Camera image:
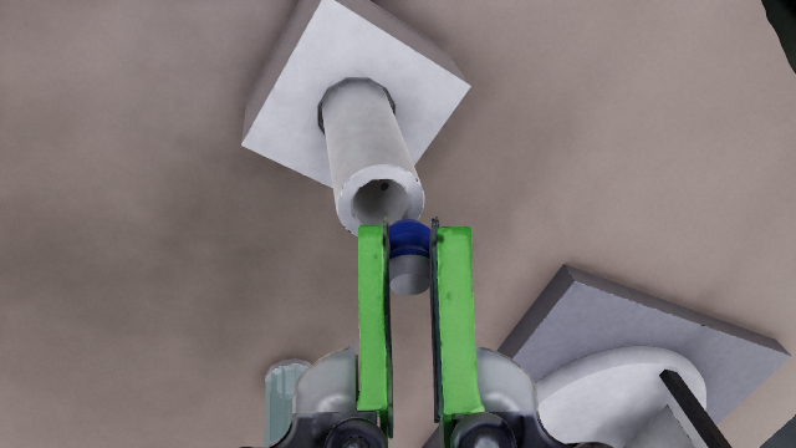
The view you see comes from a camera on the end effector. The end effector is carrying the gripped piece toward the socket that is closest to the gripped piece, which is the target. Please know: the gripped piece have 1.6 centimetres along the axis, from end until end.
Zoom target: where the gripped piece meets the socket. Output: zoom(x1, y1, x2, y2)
zoom(320, 130, 490, 300)
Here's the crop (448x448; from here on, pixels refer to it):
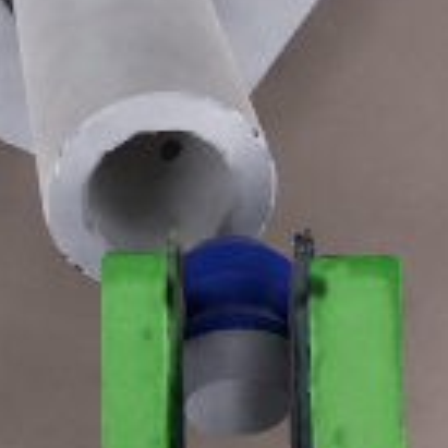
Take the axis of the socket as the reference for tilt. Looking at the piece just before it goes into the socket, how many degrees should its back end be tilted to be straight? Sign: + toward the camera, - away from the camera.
+15°
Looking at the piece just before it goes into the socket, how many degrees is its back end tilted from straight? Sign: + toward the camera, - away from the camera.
-15°
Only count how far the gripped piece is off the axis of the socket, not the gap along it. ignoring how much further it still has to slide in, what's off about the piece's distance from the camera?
it's too far
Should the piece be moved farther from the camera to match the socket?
No
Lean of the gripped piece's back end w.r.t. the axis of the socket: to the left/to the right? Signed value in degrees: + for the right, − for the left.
-11
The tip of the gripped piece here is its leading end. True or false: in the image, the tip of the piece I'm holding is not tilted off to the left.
True
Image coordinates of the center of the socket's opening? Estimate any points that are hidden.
[161, 198]
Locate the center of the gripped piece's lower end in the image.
[230, 266]
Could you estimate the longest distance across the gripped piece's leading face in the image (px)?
122
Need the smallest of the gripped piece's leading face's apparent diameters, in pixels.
75
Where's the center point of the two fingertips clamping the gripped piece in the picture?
[236, 310]
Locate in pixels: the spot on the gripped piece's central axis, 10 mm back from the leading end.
[234, 352]
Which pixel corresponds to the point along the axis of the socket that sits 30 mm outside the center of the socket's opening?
[215, 402]
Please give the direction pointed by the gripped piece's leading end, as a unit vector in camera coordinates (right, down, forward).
[-0.03, -0.78, 0.62]
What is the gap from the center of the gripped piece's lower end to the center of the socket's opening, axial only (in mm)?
2
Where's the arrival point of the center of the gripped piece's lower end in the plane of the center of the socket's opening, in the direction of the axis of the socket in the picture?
[226, 253]
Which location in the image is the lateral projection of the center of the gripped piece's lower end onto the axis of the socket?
[164, 211]
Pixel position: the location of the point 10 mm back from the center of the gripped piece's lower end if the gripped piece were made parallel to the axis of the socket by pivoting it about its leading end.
[250, 328]
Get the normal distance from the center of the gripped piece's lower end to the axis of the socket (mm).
9
